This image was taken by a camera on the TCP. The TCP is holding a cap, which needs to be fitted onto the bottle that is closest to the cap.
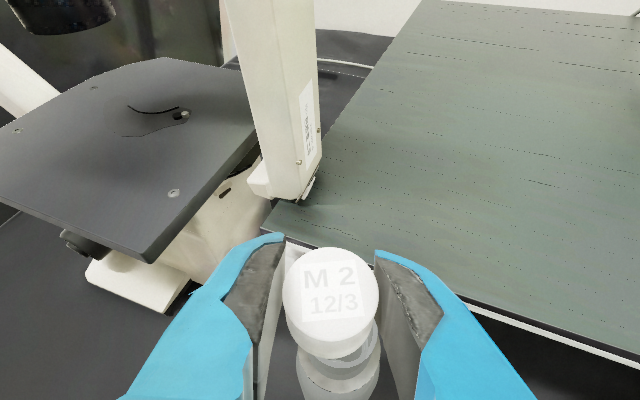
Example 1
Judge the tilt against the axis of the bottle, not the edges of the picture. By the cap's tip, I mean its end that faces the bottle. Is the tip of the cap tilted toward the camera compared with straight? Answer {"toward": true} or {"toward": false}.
{"toward": false}

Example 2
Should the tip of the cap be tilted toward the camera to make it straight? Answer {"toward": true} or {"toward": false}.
{"toward": true}

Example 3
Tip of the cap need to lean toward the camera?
Yes

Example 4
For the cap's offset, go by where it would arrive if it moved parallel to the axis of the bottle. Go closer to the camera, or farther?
Closer.

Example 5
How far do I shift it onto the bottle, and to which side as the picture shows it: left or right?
5.6 mm to the right
